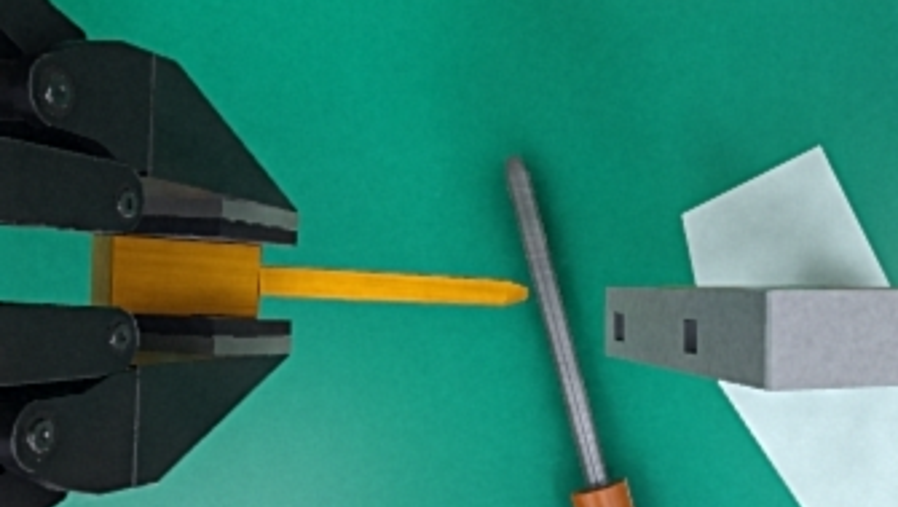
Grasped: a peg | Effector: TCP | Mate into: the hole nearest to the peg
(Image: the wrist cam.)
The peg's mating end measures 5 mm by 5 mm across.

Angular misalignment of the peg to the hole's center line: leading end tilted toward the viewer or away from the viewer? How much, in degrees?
Away, 20°

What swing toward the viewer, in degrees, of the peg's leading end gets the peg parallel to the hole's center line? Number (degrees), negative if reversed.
20

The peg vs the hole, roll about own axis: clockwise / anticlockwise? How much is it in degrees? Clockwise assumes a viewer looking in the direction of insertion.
Can't tell exactly from this view: somewhere between 34° clockwise and 16° anticlockwise. A closer look or another angle would help.

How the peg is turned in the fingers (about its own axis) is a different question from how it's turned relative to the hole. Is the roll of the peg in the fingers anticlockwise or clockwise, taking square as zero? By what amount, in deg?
Can't tell exactly from this view: somewhere between 16° clockwise and 34° anticlockwise. A closer look or another angle would help.

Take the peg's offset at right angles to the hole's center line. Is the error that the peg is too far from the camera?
Yes

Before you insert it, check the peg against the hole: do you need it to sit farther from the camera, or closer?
Closer

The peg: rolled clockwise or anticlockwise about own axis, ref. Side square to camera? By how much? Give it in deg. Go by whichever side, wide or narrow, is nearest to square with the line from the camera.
Can't tell exactly from this view: probably between 15° clockwise and 35° anticlockwise. I'd look again from closer, or from another side.

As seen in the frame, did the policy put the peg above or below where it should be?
Above

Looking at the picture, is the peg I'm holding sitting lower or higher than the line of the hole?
higher

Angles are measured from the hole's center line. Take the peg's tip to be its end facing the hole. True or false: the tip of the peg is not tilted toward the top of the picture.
True

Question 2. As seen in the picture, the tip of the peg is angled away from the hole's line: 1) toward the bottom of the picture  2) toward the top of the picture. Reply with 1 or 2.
1
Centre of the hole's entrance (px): [619, 326]
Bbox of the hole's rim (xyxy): [614, 312, 623, 342]
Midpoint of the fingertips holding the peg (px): [211, 277]
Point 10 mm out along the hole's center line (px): [571, 327]

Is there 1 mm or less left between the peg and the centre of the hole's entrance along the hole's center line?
No
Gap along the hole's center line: 18.1 mm
